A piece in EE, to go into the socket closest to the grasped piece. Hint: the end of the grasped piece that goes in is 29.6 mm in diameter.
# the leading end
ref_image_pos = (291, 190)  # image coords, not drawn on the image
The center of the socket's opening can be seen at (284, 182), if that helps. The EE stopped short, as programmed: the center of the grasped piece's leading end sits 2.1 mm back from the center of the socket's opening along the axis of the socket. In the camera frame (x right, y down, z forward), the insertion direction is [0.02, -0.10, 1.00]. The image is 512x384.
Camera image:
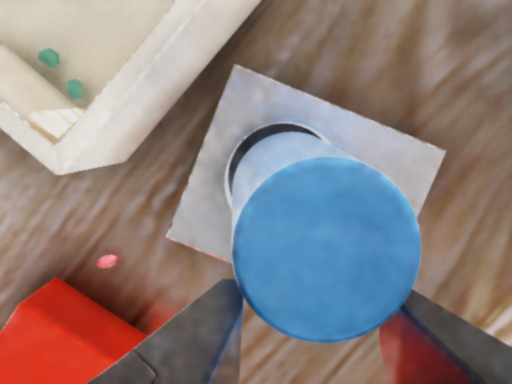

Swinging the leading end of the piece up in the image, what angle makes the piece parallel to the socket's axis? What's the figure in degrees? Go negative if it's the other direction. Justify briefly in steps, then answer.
Leading end at (291, 190)
50 mm back along its center line: (319, 236)
If it were straight, that would be at (303, 218)
The difference has a component of 18.4 px down in the image
At about 5.87 px/mm, that's 18.4 / 5.87 = 3.1 mm
Its back end leans asin(3.1 / 50) = 4° that way, so its leading end points up in the image
Final answer: -4

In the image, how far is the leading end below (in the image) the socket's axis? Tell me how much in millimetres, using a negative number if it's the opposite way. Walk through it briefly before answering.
Leading end at (291, 190), socket at (284, 182)
Gap along the axis ≈ 2.1 mm
Pushed straight in, it lands at (290, 189)
Its miss has a component of 7.2 px down in the image
Scale that way ≈ 3.93 px/mm
Offset = 7.2 / 3.93 = 1.8 mm
Final answer: 1.8

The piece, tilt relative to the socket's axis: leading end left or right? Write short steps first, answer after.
Leading end at (291, 190)
50 mm back along its center line: (319, 236)
If it were straight, that would be at (303, 218)
The difference has a component of 16.5 px right
At about 5.94 px/mm, that's 16.5 / 5.94 = 2.8 mm
Its back end leans asin(2.8 / 50) = 3° that way, so its leading end points left
Final answer: left

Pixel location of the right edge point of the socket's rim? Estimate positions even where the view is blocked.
(344, 182)

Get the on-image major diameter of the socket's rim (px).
120

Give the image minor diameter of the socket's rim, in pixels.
119

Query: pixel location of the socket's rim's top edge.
(284, 122)

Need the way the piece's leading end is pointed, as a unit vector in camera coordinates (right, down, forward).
[-0.04, -0.16, 0.99]

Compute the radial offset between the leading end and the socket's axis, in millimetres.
2.4
